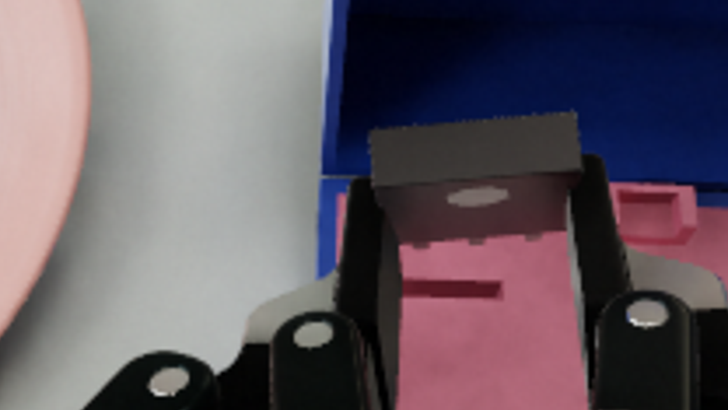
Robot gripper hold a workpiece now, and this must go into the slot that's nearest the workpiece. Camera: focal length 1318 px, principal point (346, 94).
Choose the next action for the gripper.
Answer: Swing the workpiece's top 5 deg to the right and 11 deg further from the camera, pivoting on its lower end. Roll it 4 deg clockwise, as seen from its top. Move the workpiece 3.2 mm to the left and 3.4 mm further from the camera. Then push it straight in.
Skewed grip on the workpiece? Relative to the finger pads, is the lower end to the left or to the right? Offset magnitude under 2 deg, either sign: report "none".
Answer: left
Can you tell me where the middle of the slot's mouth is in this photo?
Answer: (442, 288)
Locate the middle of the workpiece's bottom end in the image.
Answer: (476, 242)
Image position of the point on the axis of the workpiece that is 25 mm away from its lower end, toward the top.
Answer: (475, 204)
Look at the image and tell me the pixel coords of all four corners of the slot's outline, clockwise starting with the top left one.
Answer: (382, 276), (502, 281), (503, 300), (382, 296)
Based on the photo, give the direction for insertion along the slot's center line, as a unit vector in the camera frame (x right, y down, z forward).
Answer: [-0.06, 0.49, 0.87]
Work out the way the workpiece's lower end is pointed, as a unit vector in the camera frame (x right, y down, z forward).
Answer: [0.10, 0.35, 0.93]
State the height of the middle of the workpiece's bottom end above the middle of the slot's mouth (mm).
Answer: 34.5
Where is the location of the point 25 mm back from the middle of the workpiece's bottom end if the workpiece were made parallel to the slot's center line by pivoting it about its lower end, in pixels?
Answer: (497, 183)
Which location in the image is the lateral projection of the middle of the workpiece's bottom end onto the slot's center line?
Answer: (465, 220)
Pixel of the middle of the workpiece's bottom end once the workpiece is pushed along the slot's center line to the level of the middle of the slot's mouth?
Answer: (452, 308)
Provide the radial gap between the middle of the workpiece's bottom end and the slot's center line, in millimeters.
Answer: 4.7
